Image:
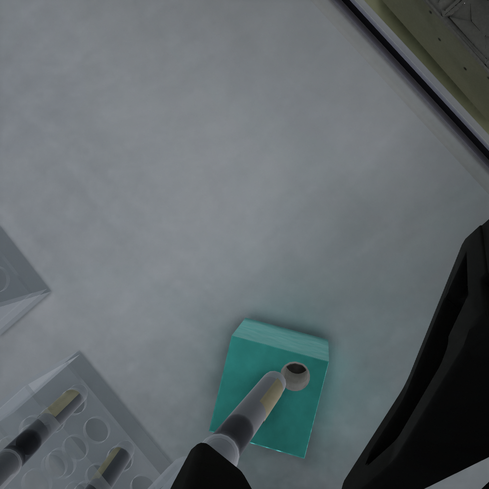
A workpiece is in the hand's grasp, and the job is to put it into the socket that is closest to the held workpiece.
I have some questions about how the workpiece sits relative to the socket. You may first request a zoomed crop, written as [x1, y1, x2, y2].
[240, 340, 340, 440]
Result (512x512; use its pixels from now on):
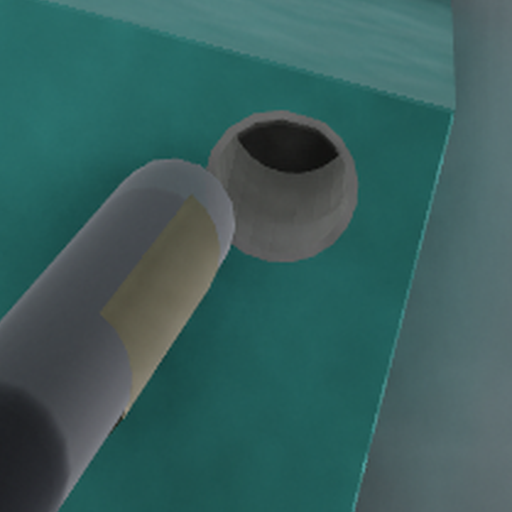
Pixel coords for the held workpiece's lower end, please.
(179, 212)
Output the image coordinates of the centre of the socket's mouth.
(279, 185)
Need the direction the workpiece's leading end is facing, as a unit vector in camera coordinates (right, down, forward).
[0.23, -0.01, 0.97]
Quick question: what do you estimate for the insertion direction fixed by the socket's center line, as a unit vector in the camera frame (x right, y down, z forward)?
[0.13, -0.05, 0.99]
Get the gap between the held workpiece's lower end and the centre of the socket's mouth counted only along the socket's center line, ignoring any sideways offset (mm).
2.6 mm
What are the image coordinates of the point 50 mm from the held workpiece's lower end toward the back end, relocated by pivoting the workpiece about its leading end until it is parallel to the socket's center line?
(113, 436)
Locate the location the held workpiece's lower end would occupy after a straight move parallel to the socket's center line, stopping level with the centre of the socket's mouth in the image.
(182, 203)
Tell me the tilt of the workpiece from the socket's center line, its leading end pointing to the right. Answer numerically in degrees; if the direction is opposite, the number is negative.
+6
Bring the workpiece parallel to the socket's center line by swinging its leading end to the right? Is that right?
no
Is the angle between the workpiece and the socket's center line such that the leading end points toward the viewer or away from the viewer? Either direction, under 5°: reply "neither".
neither
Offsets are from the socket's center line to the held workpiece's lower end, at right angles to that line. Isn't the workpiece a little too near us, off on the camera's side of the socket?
No
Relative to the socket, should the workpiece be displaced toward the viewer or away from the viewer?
Toward the viewer
